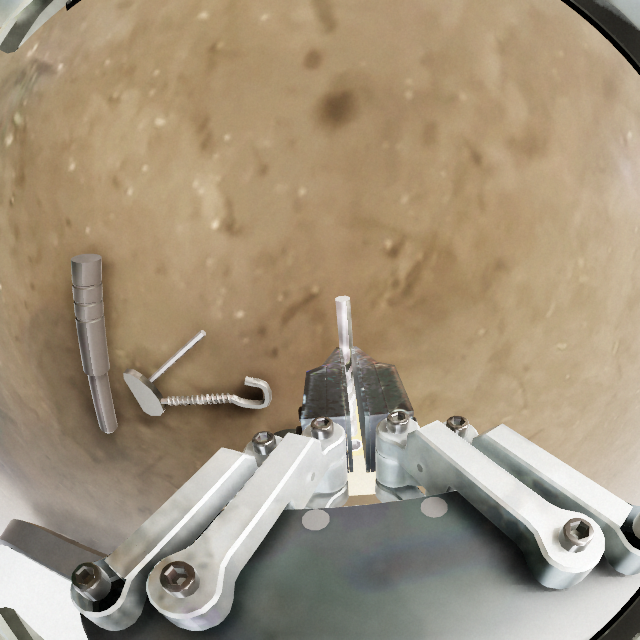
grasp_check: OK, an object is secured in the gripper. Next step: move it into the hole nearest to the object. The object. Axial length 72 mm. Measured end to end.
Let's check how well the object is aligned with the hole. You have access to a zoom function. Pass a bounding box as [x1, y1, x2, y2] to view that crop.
[310, 380, 410, 480]
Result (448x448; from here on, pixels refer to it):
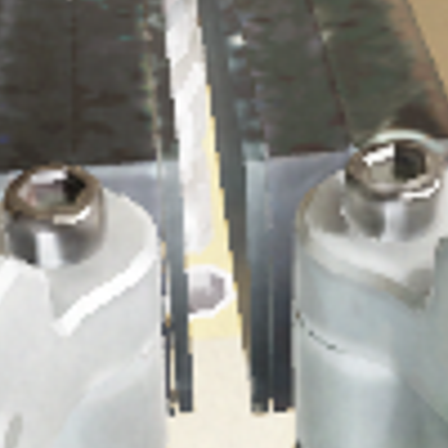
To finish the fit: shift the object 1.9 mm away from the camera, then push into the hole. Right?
No. Swing the object's tail end 6 degrees left and 3 degrees away from the camera, pivoting on its leading end. Then make that move, and guide it straight in.
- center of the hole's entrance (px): [197, 291]
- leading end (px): [187, 236]
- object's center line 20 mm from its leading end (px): [179, 103]
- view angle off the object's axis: 44 degrees
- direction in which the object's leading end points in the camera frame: [0.10, 0.89, 0.44]
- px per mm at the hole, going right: 8.6
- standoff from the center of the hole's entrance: 11.1 mm
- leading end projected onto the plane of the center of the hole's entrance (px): [202, 302]
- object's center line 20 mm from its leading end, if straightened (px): [157, 100]
